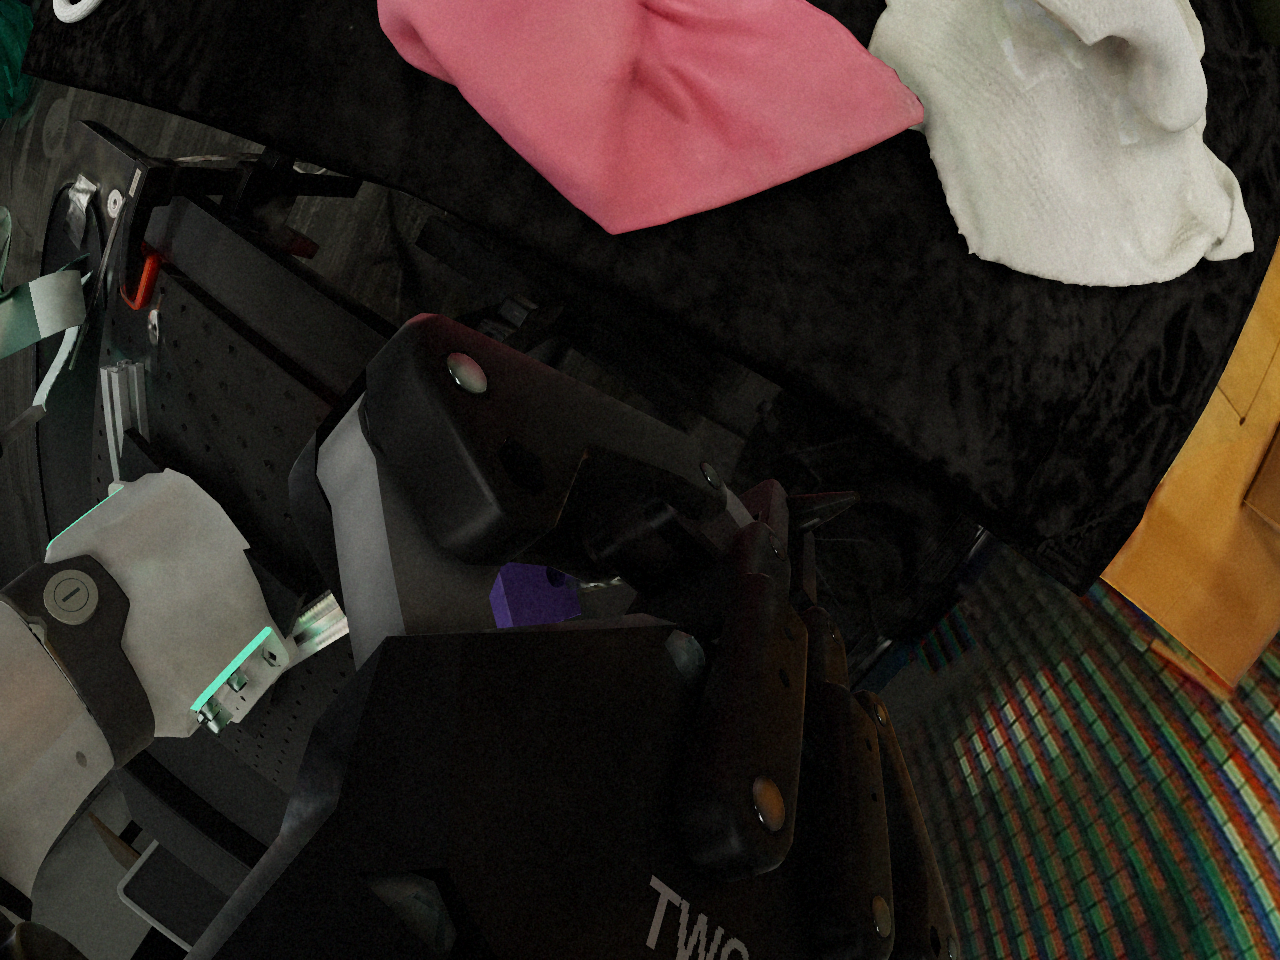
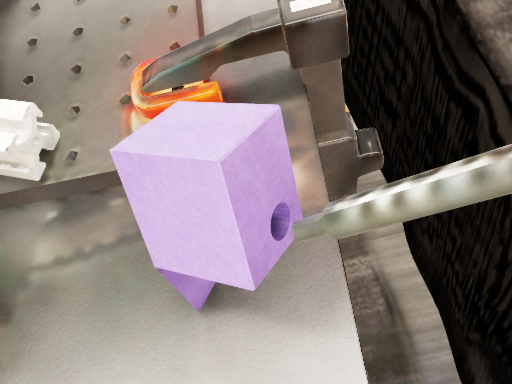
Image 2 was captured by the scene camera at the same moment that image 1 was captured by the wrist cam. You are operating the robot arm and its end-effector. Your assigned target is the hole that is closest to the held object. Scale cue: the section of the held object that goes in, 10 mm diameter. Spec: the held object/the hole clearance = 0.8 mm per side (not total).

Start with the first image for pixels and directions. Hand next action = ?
Tilt the held object's tail end 24.4° further from the camera, pivoting on its leading end. Shift the held object 5.1 mm toward the top of the picture and 1.7 mm further from the camera. Then push it straight in.
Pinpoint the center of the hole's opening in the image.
[555, 574]
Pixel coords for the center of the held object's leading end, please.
[572, 583]
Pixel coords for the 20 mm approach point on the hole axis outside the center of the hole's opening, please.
[591, 565]
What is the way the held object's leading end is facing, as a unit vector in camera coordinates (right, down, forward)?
[-0.51, 0.27, 0.81]
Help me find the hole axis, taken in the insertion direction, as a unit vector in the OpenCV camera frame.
[-0.81, 0.27, 0.51]
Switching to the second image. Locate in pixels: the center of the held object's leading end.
[298, 231]
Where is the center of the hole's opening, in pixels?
[280, 221]
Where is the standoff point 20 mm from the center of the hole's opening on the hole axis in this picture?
[342, 231]
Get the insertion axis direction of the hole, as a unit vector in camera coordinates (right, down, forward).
[-0.84, -0.11, 0.53]
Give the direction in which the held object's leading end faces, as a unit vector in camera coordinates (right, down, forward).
[-0.70, 0.26, 0.66]
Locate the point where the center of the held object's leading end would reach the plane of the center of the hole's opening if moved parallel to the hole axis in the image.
[271, 226]
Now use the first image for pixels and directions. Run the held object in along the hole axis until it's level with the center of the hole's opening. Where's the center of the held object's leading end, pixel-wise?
[556, 586]
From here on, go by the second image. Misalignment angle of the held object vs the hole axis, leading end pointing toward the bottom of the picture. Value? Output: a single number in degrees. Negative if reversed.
20.0
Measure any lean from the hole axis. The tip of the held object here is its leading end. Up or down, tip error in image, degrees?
Down 20.0°
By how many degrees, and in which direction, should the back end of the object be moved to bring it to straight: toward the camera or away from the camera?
14.5°, away from the camera
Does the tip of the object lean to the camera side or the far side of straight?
It leans to the far side, by 14.5°.
